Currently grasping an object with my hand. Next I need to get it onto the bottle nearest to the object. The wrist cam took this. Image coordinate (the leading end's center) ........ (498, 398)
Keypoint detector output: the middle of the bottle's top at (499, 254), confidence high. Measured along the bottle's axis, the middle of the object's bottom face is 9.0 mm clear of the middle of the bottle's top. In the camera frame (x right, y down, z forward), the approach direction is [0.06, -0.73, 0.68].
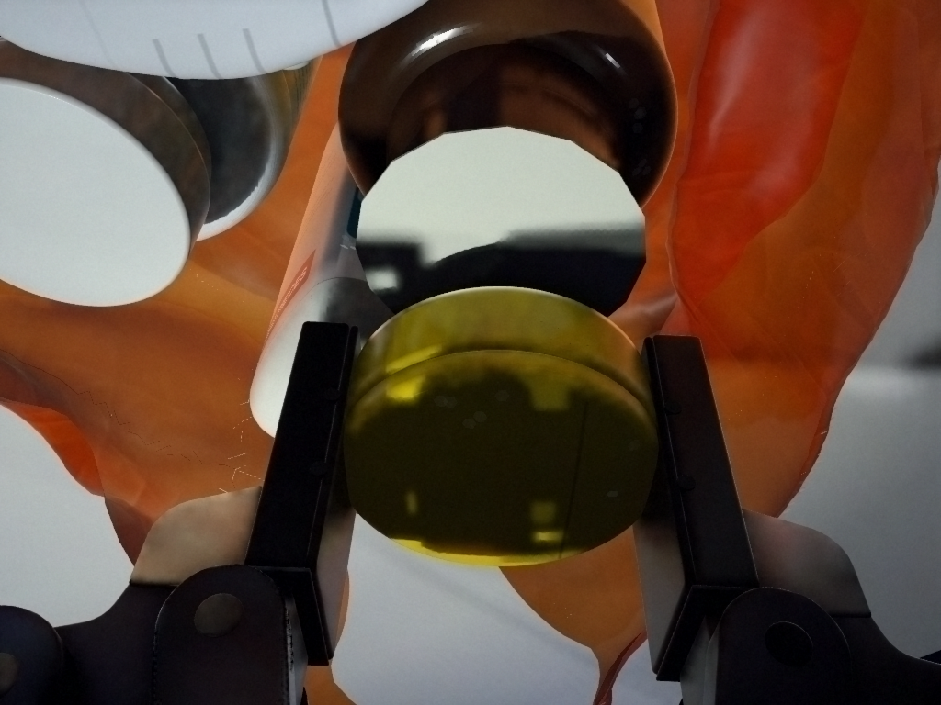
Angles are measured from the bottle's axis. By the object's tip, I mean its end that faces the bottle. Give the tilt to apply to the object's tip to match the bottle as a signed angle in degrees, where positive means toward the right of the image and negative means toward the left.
+2°
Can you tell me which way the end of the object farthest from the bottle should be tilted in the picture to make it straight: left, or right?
Left
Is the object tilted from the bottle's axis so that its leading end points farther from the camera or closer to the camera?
farther
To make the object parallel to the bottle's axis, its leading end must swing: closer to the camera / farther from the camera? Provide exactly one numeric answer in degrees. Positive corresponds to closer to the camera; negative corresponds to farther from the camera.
+2
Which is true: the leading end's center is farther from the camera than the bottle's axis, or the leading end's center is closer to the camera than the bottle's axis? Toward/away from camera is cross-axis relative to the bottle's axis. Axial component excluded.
farther
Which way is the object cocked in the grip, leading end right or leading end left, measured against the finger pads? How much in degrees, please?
0°
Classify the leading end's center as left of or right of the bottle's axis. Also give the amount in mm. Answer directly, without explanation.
1 mm right
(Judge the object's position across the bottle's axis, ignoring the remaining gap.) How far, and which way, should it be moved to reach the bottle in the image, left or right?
1 mm left
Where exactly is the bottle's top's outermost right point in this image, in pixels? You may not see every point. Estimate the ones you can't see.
(646, 261)
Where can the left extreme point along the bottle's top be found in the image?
(355, 248)
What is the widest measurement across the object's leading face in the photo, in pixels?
296
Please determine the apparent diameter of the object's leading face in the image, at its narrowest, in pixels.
198
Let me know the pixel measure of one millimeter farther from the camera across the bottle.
6.0
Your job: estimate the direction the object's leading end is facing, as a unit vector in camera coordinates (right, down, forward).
[0.03, -0.71, 0.71]
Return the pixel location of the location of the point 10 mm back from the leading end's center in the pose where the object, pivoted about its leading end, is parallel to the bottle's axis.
(496, 458)
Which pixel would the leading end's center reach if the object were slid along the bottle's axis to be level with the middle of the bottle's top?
(501, 349)
